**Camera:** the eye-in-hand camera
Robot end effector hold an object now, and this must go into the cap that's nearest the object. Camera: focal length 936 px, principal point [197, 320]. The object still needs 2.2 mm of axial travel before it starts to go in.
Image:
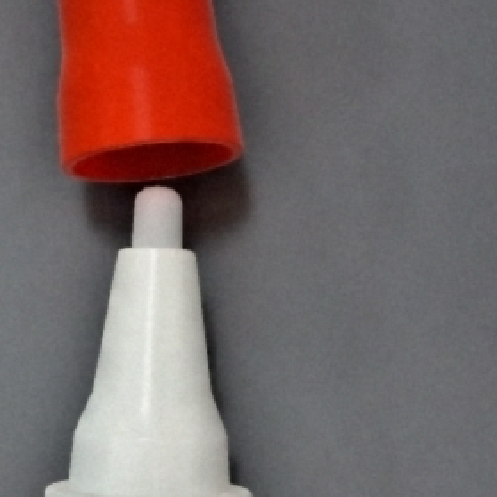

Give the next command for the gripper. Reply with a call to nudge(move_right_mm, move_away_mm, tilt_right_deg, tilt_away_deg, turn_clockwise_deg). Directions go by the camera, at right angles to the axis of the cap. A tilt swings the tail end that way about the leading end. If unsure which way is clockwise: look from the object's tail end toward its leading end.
nudge(-0.2, 0.2, 8, 1, 0)
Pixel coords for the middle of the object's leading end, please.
[158, 188]
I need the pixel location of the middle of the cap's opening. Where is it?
[153, 162]
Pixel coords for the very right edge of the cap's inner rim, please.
[233, 153]
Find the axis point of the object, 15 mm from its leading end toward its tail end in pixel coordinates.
[152, 379]
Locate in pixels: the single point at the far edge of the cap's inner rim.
[155, 178]
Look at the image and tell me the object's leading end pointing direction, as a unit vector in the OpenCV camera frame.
[0.03, -1.00, 0.05]
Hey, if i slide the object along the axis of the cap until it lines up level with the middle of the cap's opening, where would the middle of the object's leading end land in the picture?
[155, 161]
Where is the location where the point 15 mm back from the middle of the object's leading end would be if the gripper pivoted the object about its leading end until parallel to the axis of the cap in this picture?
[180, 378]
